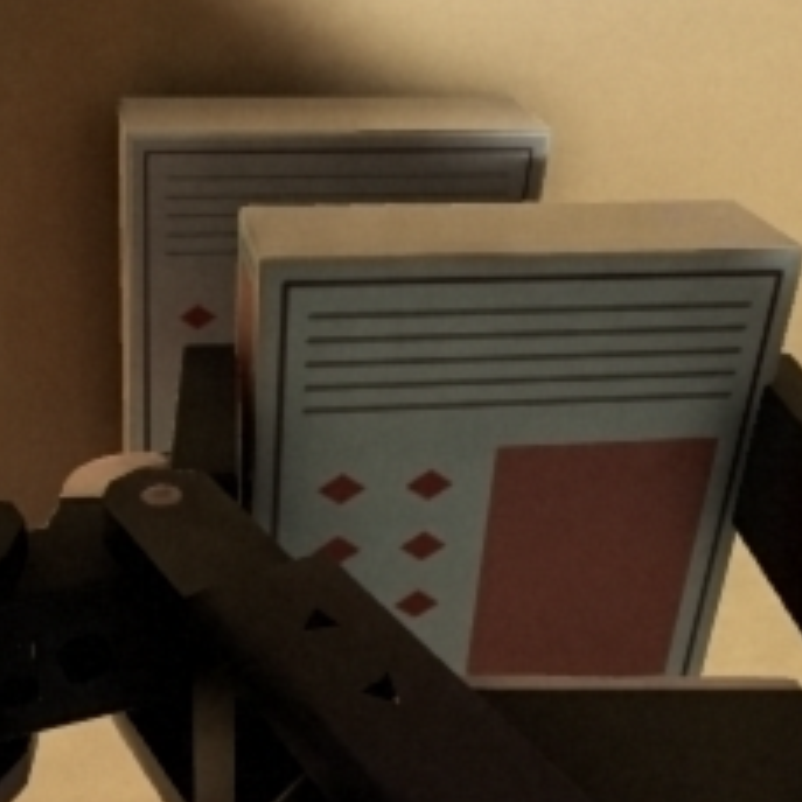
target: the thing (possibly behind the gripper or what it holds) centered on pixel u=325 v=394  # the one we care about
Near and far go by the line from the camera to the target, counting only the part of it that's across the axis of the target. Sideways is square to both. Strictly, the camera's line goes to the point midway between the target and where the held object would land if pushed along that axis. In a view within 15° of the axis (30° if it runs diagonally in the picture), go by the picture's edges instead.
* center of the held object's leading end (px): (457, 504)
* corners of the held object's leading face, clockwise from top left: (238, 204), (736, 198), (621, 727), (224, 761)
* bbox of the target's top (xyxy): [122, 127, 556, 620]
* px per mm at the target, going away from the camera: 5.1
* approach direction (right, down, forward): [-0.17, -0.49, 0.86]
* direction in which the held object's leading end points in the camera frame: [-0.15, -0.45, 0.88]
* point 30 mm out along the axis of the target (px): (366, 497)
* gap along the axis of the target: 35.3 mm
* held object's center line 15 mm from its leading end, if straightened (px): (490, 569)
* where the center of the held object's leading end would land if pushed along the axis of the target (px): (396, 383)

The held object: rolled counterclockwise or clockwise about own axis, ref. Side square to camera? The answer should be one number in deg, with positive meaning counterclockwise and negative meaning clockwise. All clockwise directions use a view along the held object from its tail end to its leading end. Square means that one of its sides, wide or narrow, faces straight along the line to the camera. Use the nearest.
-29

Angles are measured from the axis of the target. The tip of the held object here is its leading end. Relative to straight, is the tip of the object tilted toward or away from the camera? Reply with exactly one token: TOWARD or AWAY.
AWAY

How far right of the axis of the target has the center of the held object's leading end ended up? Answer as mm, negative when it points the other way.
11.5

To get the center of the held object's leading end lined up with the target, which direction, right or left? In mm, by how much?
left, 11.5 mm
